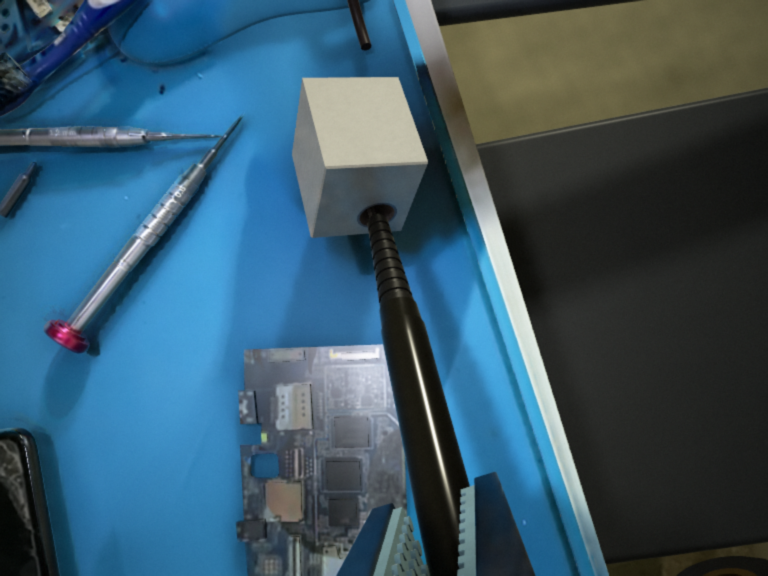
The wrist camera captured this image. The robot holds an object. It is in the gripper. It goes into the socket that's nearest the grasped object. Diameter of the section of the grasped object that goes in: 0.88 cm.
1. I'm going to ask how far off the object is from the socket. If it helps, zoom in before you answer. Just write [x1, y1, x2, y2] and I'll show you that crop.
[310, 150, 450, 290]
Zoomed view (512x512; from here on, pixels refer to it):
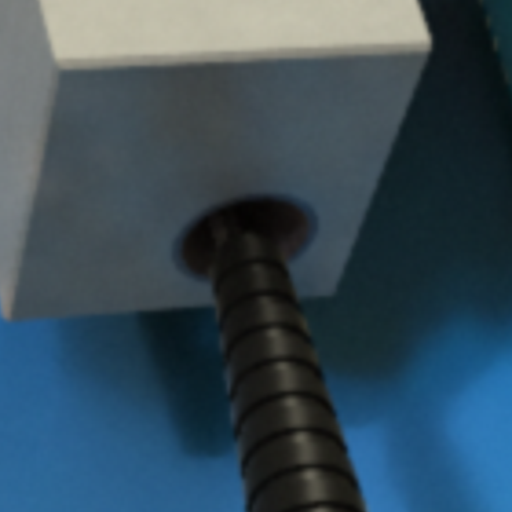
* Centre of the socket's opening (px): (245, 239)
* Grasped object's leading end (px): (244, 254)
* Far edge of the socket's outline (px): (255, 274)
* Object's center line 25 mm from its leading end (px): (296, 473)
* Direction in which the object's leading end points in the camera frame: [-0.17, -0.75, 0.64]
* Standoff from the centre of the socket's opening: 3 mm
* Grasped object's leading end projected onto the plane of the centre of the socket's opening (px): (236, 224)

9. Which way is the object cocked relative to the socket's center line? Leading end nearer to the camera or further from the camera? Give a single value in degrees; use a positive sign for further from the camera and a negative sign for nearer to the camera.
12

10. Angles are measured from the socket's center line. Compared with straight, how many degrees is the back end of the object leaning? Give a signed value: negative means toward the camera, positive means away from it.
-12°

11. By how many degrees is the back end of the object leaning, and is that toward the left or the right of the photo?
2°, toward the left.

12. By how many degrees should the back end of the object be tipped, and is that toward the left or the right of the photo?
2°, toward the right.

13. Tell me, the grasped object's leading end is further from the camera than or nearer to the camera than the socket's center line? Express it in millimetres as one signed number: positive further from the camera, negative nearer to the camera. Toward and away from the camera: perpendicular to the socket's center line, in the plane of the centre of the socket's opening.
-3

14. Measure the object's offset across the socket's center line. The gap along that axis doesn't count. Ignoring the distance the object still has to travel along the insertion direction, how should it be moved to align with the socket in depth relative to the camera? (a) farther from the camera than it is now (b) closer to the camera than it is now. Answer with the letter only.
a
